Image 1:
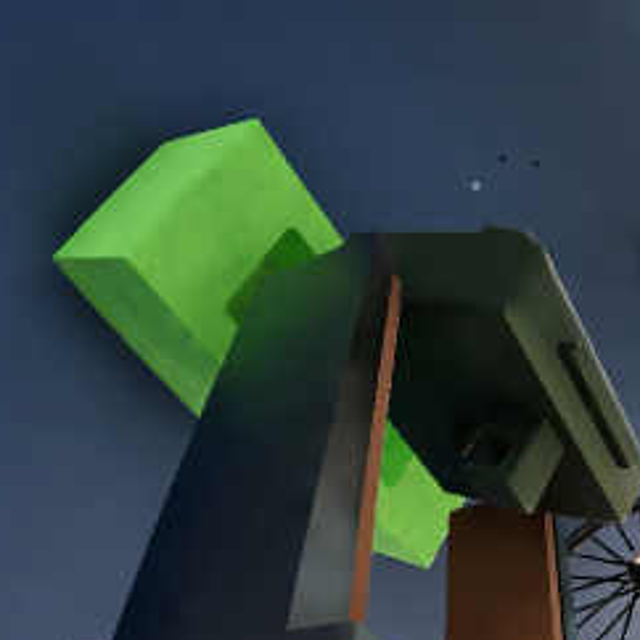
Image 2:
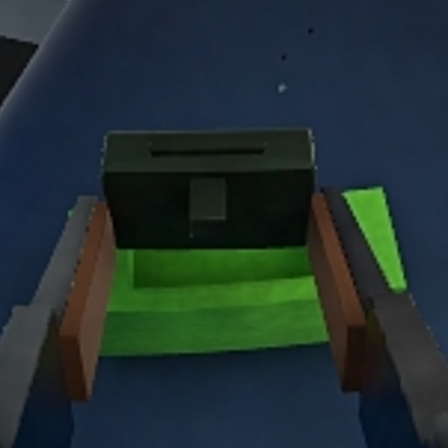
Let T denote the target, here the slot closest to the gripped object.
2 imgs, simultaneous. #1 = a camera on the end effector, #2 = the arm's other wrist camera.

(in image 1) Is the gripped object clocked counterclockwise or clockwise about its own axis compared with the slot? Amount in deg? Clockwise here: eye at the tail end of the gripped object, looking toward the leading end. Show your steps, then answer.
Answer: Across its leading end, its midline runs from (376, 408) to (424, 339)
Matched to the slot, that would run from (377, 410) to (423, 337)
So it's rolled about 3° clockwise
Answer: Clockwise, 3°
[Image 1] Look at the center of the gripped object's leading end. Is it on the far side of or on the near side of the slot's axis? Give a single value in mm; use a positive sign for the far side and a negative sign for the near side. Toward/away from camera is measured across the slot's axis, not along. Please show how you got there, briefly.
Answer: Image 1: leading end at (401, 373), slot at (343, 368)
Image 2: leading end at (211, 225), slot at (224, 252)
Let g be the gap along the axis, d the offset away from image 1's camera, and s the offset downward in image 1
s ≈ -0.4 mm
In image 1 it looks 8.1 mm out along the axis: 0.67 g + 0.74 d = 8.1
In image 2 it looks -2.7 mm across the axis (right is positive): 0.8 d + 0.6 s = -2.7
Solving: g = 15.5 mm, d = -3.1 mm
Answer: -3.1
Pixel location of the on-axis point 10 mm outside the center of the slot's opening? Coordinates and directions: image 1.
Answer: (388, 374)
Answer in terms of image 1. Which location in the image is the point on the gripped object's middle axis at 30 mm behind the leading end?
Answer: (587, 391)
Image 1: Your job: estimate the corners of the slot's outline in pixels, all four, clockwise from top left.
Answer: (292, 222), (438, 411), (392, 491), (221, 308)
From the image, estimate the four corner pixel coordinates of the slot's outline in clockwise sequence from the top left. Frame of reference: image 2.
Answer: (128, 226), (314, 213), (324, 275), (127, 289)
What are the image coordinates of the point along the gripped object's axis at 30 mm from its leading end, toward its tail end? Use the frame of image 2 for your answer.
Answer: (207, 146)
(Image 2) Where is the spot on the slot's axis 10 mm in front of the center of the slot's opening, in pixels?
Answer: (223, 231)
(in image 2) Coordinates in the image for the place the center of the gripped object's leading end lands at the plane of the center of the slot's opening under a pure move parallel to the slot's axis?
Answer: (213, 257)
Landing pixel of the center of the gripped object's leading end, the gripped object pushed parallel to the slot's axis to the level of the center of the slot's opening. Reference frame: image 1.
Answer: (329, 364)
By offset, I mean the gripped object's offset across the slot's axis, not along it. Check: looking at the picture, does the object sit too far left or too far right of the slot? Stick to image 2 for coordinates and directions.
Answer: Too far left
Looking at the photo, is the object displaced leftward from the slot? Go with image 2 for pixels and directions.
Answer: Yes
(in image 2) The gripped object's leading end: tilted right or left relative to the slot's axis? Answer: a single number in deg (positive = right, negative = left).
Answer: 0
